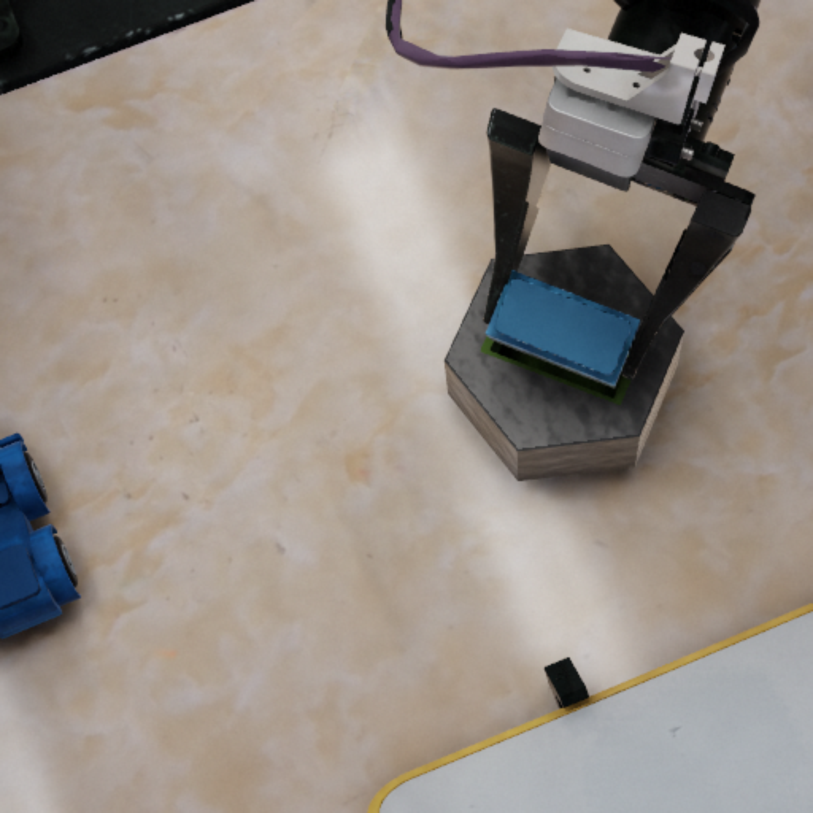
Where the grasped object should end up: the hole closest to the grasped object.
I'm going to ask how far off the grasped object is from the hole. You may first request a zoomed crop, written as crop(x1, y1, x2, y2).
crop(370, 180, 680, 490)
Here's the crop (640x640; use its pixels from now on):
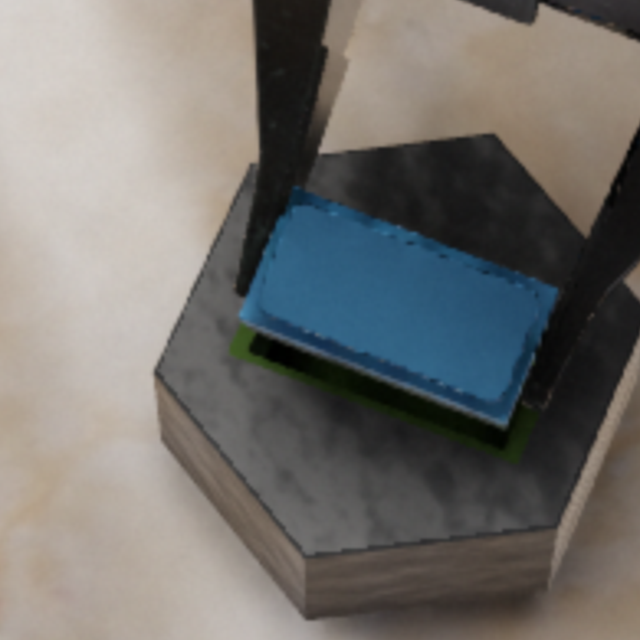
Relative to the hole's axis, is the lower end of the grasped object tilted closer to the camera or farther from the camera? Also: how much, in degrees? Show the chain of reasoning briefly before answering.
Lower end at (402, 316)
30 mm back along its center line: (399, 306)
If it were straight, that would be at (404, 265)
The difference has a component of 38.2 px closer to the camera
At about 4.11 px/mm, that's 38.2 / 4.11 = 9.3 mm
Its top leans asin(9.3 / 30) = 18° that way, so its lower end points farther from the camera
Answer: 18° farther
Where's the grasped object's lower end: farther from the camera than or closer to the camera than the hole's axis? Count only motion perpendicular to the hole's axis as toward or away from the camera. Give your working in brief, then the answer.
Lower end at (402, 316), hole at (401, 341)
Gap along the axis ≈ 11.6 mm
Pushed straight in, it lands at (401, 335)
Its miss has a component of 6.1 px farther from the camera
Scale that way ≈ 3.95 px/mm
Offset = 6.1 / 3.95 = 1.5 mm
Answer: Farther
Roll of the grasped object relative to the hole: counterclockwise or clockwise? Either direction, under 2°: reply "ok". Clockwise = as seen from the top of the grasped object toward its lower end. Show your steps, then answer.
Across its lower end, its midline runs from (274, 266) to (531, 366)
Matched to the hole, that would run from (275, 265) to (531, 367)
So it's rolled about 0°
Answer: ok
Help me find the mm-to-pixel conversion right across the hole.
4.3
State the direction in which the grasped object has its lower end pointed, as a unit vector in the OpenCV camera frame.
[0.11, 0.04, 0.99]
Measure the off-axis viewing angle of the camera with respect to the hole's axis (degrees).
22
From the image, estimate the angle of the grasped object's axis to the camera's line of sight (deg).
5
